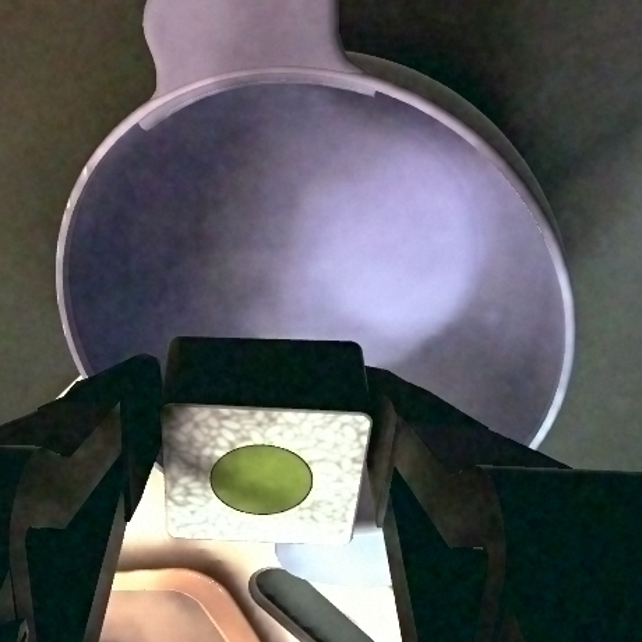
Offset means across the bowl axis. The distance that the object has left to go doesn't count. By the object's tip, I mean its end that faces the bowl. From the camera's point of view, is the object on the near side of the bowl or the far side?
The far side.
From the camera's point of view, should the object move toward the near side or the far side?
Toward the near side.
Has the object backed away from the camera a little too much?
Yes
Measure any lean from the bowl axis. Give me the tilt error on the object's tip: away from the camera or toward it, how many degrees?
Toward the camera, 2°
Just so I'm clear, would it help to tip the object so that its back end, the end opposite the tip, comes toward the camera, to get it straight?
Yes
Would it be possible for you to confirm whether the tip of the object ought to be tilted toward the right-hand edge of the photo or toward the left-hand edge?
It ought to be tilted toward the right-hand edge.
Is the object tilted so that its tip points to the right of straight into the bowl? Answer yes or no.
no
